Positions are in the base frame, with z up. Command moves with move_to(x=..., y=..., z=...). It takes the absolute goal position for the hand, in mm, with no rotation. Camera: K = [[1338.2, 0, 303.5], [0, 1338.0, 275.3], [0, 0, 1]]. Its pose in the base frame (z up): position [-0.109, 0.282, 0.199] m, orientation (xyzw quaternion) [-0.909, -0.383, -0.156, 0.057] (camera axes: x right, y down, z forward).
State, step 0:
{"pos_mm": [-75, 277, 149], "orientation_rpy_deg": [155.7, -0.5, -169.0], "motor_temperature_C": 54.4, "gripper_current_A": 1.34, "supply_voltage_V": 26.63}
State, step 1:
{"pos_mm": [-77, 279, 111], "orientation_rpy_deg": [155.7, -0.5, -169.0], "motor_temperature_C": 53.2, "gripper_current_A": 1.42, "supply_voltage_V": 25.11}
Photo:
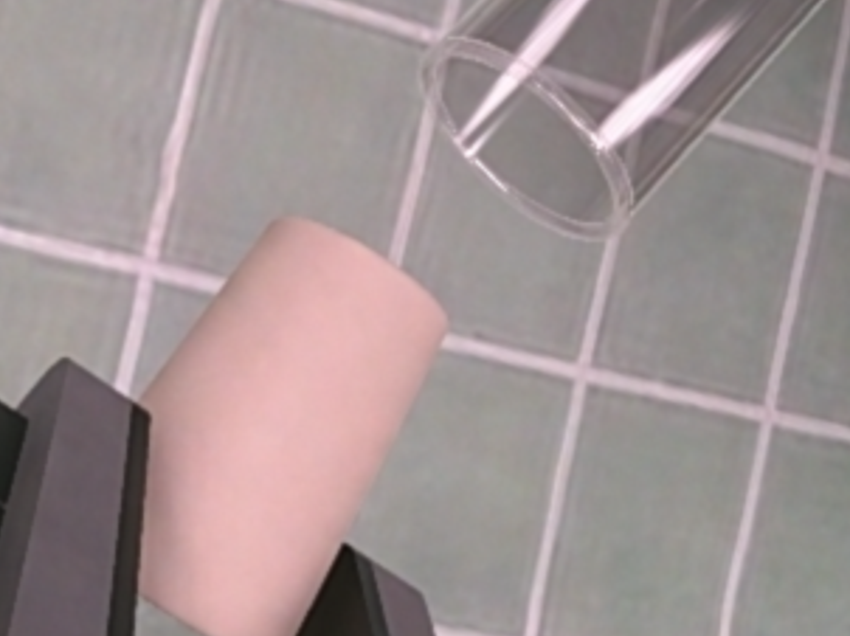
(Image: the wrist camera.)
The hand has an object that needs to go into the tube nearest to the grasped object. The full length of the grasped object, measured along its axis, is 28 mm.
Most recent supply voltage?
25.11 V
